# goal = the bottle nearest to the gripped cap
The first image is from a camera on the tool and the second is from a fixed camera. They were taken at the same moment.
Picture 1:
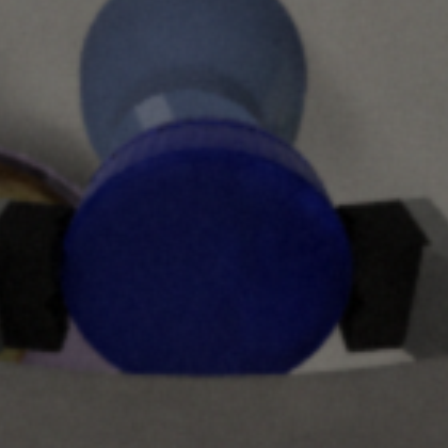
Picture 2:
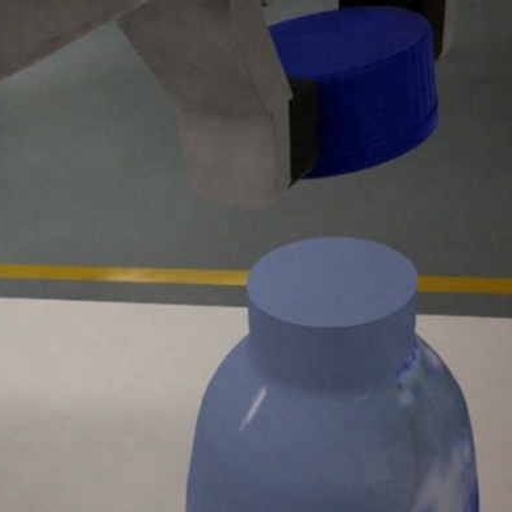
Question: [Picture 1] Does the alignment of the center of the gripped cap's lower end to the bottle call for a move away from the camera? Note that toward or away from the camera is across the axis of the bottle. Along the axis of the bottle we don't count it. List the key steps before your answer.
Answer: Picture 1: leading end at [205, 235], bottle at [191, 166]
Picture 2: leading end at [327, 132], bottle at [330, 278]
Let g be the gap along the axis, d the offset away from picture 1's camera, and s the offset to the right in picture 1
s ≈ 2.3 mm
In picture 1 it looks 11.4 mm out along the axis: 0.41 g + 0.91 d - 0.02 s = 11.4
In picture 2 it looks 28.0 mm out along the axis: 0.82 g - 0.26 d + 0.5 s = 28.0
Solving: g = 32.1 mm, d = -1.9 mm
So: yes
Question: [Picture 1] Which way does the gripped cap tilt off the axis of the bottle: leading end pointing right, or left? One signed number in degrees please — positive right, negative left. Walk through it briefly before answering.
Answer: Leading end at [205, 235]
10 mm back along its center line: [205, 262]
If it were straight, that would be at [206, 270]
The difference has a component of 1.0 px left
At about 6.97 px/mm, that's 1.0 / 6.97 = 0.1 mm
Its rear end leans asin(0.1 / 10) = 1° that way, so its leading end points right
So: +1
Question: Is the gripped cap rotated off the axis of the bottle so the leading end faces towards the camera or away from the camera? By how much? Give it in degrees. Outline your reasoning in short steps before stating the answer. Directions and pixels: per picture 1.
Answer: If it were straight, the gripped cap would be seen about 31° from end-on
It's seen about 23° from end-on
Its rear end leans 31 - 23 = 8° towards the camera, so its leading end points away from the camera
So: away, 8°
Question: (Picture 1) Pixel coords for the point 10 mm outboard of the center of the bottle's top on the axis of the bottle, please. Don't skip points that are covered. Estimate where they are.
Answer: [191, 187]
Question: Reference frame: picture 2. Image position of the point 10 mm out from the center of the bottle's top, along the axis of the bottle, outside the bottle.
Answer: [330, 237]
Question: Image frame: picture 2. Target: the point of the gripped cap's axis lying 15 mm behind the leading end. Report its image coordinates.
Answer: [317, 57]
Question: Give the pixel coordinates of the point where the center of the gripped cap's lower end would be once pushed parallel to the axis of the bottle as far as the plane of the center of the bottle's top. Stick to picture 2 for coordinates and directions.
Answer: [327, 270]
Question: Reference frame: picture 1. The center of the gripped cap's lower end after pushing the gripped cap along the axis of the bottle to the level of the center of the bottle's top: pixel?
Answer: [202, 158]
